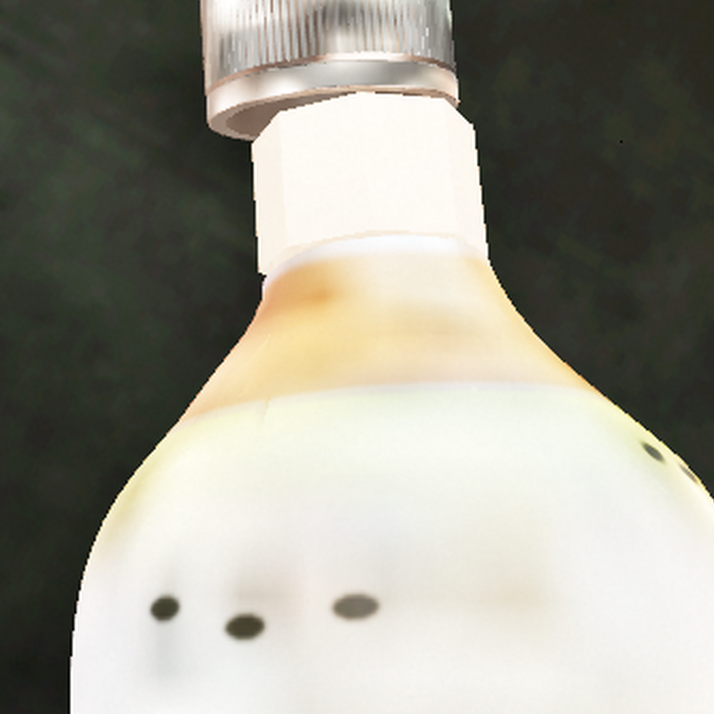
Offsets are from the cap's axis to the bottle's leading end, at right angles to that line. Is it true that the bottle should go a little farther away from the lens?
Yes
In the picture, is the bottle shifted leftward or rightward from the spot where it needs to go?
It's shifted rightward.
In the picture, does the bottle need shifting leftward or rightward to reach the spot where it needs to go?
It needs shifting leftward.
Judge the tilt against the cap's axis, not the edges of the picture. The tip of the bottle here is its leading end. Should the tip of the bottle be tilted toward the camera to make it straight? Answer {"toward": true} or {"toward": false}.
{"toward": true}
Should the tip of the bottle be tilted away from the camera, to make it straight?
No
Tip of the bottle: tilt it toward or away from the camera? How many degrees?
Toward, 10°
